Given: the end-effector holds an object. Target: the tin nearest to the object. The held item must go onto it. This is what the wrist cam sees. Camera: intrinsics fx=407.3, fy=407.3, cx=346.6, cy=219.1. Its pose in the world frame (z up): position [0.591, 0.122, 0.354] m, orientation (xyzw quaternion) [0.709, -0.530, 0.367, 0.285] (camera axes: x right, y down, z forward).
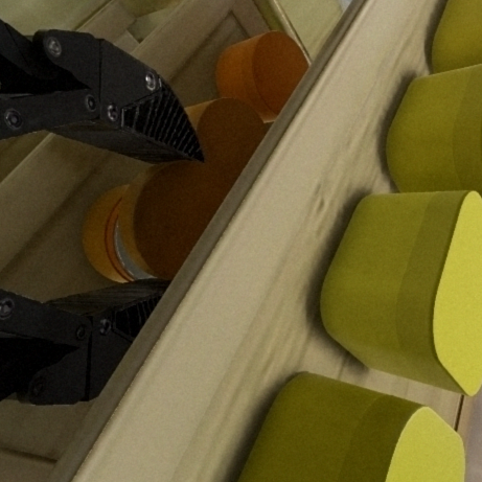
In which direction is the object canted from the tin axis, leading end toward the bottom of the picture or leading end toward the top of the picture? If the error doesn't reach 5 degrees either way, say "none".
none
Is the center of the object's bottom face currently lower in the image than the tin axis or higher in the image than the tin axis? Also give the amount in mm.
Higher, 7.1 mm
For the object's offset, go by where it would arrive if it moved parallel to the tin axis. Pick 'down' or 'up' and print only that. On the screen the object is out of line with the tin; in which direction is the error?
up
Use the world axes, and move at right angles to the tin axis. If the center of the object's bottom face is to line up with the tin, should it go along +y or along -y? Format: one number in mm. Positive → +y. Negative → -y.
-8.1
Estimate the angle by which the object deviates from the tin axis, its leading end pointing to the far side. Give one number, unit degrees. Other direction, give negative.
0
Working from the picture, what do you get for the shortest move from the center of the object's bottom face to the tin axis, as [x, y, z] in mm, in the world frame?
[-5.5, -8.1, 0.0]
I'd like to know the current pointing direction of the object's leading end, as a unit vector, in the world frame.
[-0.02, 0.01, -1.00]
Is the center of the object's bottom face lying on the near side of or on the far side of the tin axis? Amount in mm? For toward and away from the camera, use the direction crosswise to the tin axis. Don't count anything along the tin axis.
Near side, 6.7 mm
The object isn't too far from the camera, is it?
No, it isn't.
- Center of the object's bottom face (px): [178, 220]
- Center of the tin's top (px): [168, 235]
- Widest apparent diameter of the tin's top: 105 px
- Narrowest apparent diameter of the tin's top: 97 px
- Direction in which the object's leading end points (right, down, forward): [-0.83, 0.00, 0.56]
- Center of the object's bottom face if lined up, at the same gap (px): [190, 237]
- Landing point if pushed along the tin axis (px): [155, 220]
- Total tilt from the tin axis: 1 degree
